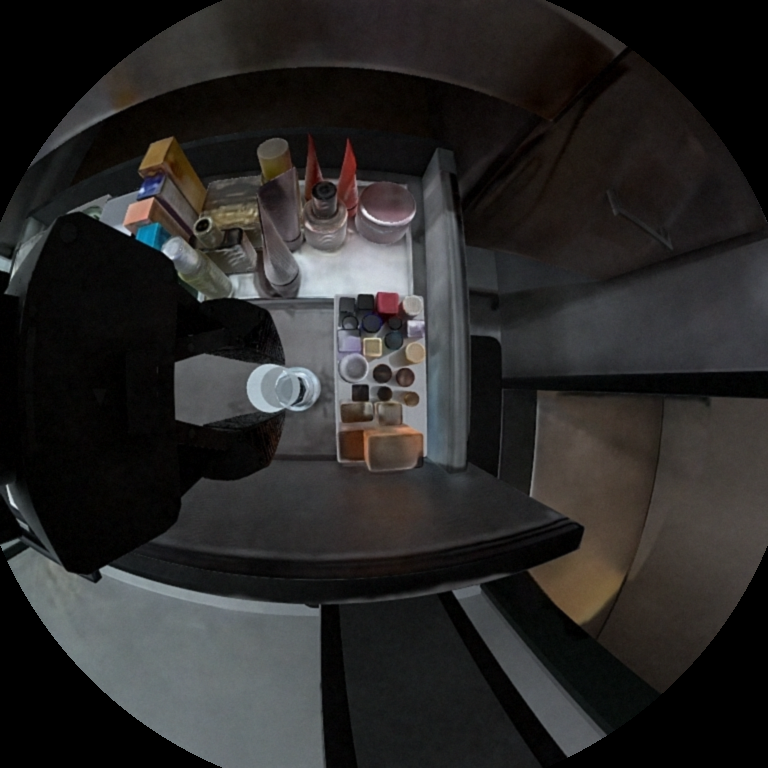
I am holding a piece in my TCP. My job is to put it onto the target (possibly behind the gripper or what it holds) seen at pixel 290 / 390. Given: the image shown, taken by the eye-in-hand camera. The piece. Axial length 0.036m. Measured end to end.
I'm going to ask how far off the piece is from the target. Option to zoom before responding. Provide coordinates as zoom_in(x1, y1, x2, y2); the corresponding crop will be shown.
zoom_in(230, 340, 330, 440)
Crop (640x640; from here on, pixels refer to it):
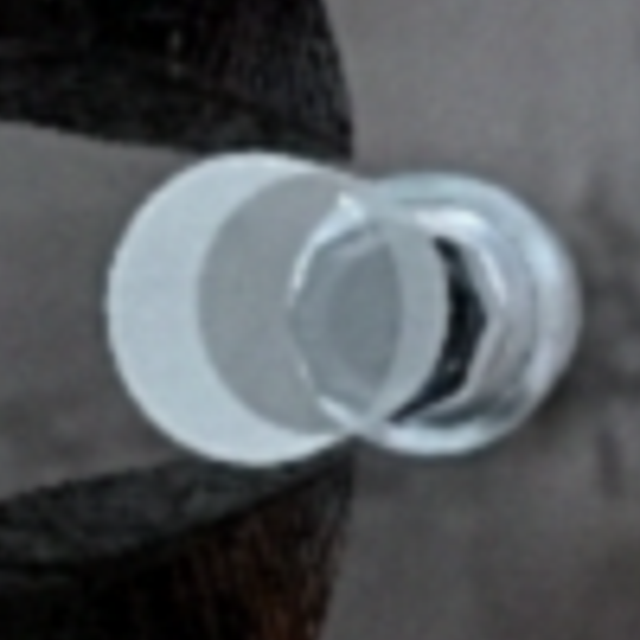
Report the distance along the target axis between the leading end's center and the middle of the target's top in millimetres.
Unclear from nearly end-on: about 4 to 28 mm. A look from the side would settle it.
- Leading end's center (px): (320, 303)
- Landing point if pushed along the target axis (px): (338, 302)
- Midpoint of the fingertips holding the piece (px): (318, 304)
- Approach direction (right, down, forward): [-0.17, -0.01, 0.99]
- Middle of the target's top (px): (385, 320)
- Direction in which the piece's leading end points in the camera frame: [-0.16, 0.00, 0.99]
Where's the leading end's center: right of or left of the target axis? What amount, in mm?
Left, 6.0 mm
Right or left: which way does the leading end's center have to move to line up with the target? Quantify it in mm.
Right, 6.0 mm
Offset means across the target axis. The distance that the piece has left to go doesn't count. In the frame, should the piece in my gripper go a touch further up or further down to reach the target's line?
down
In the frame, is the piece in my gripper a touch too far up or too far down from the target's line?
up
